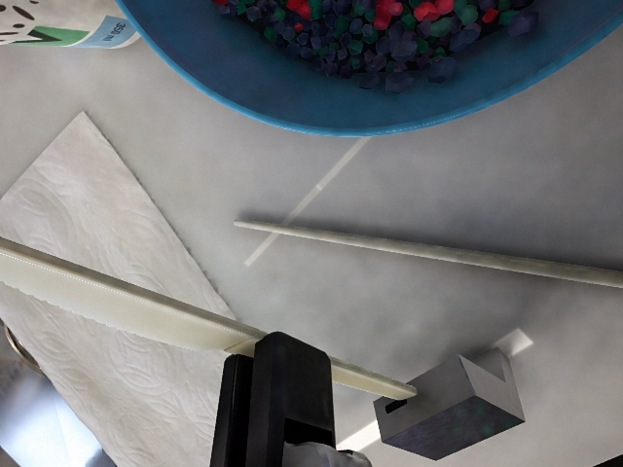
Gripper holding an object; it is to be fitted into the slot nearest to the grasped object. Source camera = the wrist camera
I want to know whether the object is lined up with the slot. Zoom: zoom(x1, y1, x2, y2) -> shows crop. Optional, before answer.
zoom(330, 340, 440, 450)
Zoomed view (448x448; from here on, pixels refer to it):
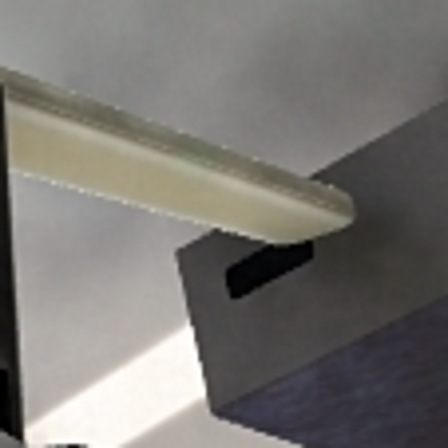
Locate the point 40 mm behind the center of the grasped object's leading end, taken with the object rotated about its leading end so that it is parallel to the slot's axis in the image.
x=25, y=87
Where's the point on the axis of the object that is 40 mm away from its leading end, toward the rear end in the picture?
x=55, y=136
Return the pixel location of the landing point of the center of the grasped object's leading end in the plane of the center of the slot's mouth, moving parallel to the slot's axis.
x=327, y=224
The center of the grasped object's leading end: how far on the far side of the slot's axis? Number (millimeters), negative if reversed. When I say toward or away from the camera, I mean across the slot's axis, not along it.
-5
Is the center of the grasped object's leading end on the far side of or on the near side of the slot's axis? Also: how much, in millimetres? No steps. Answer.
Near side, 5 mm
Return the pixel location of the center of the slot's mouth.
x=268, y=263
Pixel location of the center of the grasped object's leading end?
x=322, y=222
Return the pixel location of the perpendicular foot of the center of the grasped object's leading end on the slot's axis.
x=264, y=261
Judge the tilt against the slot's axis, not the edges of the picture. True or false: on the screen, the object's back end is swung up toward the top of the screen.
False
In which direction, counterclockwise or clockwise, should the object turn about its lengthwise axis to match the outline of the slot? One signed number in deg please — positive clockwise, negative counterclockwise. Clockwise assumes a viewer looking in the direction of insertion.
-6
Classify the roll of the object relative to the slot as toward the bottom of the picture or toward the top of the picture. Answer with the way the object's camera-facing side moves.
Down
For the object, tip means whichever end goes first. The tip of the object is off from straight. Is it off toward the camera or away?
away
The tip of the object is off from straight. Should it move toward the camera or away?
toward
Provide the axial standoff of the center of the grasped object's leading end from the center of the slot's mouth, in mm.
1 mm
